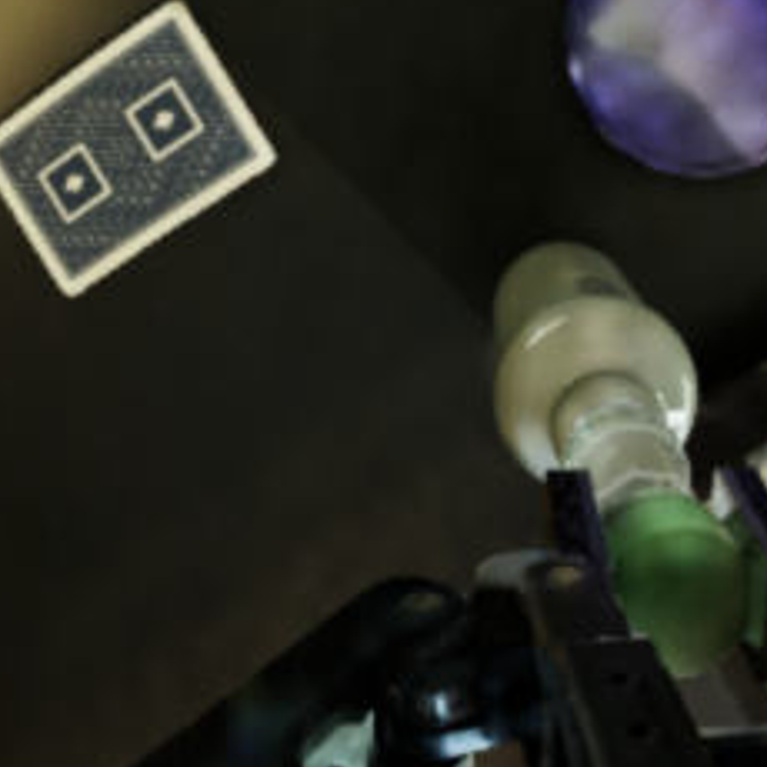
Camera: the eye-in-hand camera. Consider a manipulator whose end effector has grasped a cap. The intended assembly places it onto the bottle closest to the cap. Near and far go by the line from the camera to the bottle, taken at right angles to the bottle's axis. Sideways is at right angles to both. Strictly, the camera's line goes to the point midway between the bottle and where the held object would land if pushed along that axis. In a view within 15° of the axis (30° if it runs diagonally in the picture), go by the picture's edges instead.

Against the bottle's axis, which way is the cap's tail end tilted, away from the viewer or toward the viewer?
toward

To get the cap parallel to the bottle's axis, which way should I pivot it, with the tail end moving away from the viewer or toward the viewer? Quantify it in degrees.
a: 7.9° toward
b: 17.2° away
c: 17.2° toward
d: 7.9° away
d

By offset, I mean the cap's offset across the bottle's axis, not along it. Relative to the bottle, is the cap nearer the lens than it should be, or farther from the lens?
Farther

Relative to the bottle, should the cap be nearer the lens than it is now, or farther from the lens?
Nearer
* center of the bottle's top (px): (643, 521)
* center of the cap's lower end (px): (654, 557)
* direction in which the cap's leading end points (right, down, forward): [0.02, -0.17, 0.99]
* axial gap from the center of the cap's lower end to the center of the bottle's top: 4.6 mm
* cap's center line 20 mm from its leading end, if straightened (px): (675, 617)
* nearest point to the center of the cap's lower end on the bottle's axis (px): (648, 533)
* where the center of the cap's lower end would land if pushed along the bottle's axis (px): (649, 544)
